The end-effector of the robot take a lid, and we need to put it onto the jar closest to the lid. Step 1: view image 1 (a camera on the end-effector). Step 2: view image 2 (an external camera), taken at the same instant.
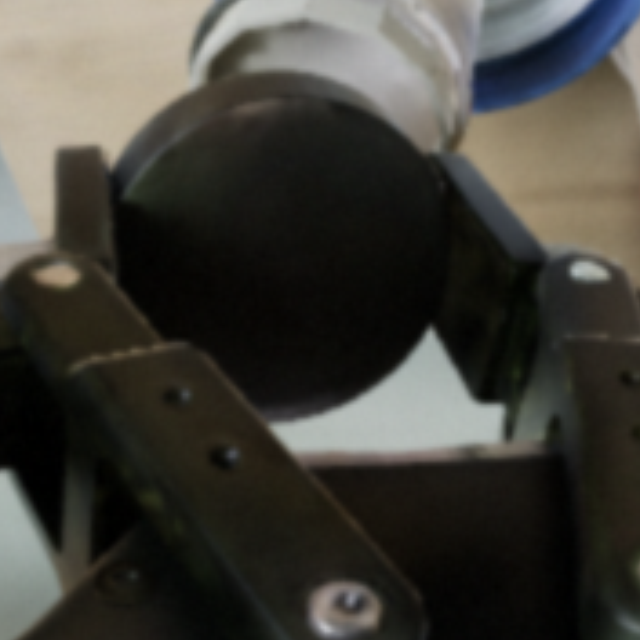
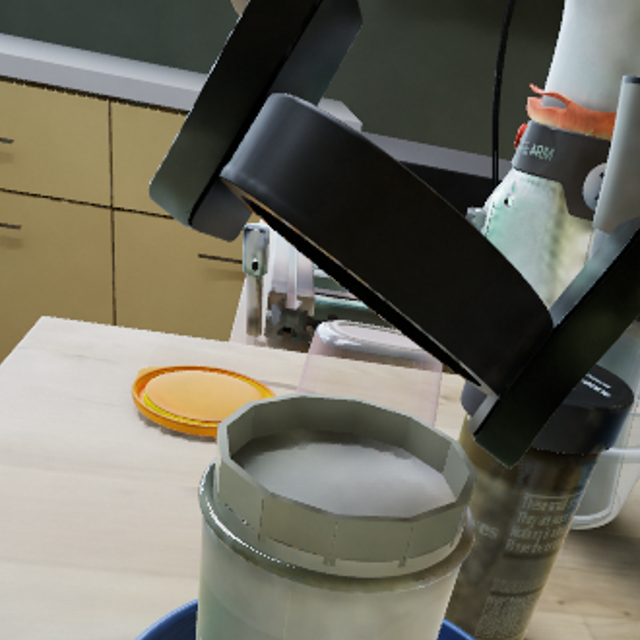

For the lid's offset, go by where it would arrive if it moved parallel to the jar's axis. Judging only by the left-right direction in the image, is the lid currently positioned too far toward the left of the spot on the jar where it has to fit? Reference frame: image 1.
Yes
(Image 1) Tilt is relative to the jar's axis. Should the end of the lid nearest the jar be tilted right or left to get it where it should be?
right
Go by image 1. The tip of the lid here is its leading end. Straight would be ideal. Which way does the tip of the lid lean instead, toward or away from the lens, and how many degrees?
Away from the lens, 26°
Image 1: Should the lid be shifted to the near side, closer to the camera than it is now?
Yes
